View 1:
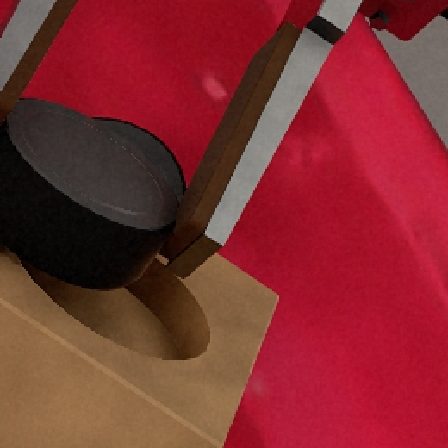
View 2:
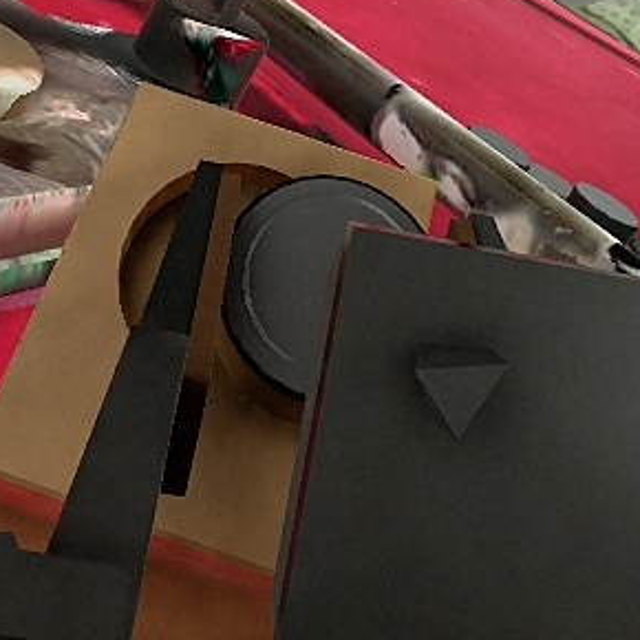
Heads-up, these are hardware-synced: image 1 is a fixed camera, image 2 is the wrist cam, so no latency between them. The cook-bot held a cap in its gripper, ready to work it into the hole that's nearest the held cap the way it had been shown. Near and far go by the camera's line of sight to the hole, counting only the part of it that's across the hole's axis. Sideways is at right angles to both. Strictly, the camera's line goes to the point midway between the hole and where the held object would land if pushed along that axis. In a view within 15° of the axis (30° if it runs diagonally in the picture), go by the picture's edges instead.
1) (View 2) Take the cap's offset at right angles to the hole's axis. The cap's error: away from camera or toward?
Toward the camera.

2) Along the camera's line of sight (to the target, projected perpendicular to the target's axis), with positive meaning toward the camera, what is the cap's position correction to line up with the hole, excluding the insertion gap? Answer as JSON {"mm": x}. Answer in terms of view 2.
{"mm": -0.7}

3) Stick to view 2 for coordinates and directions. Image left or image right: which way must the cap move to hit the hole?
Image left

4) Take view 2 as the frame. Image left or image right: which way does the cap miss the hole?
Image right

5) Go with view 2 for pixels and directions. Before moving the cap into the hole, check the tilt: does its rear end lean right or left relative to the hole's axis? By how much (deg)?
left, 1°

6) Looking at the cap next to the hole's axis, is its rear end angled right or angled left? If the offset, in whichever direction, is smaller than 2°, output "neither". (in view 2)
neither

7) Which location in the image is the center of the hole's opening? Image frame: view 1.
(113, 282)

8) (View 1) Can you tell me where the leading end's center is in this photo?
(49, 224)

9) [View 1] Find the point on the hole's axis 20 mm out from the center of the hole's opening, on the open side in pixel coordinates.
(177, 191)

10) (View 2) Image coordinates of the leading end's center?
(317, 312)

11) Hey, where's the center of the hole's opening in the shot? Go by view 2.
(238, 272)

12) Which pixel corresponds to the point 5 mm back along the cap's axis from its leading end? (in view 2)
(322, 301)

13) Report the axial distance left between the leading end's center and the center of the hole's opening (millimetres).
1.2 mm

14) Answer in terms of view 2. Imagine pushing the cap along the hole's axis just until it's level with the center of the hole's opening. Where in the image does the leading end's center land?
(316, 315)

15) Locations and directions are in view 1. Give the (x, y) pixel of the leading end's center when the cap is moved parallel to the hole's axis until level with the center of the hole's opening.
(46, 230)
